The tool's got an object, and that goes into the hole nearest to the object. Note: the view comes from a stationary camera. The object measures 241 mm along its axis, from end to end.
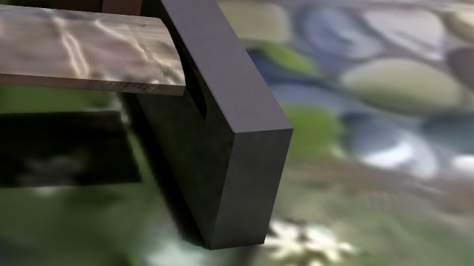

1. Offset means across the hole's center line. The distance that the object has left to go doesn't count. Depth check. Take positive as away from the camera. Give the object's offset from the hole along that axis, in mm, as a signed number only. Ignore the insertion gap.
+5.4
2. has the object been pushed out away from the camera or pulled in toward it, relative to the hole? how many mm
pushed out away from the camera, 5.4 mm
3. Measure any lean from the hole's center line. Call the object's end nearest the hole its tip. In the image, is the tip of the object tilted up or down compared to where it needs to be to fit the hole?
down
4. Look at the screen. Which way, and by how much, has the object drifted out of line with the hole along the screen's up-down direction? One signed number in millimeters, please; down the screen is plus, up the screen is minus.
-8.9 mm
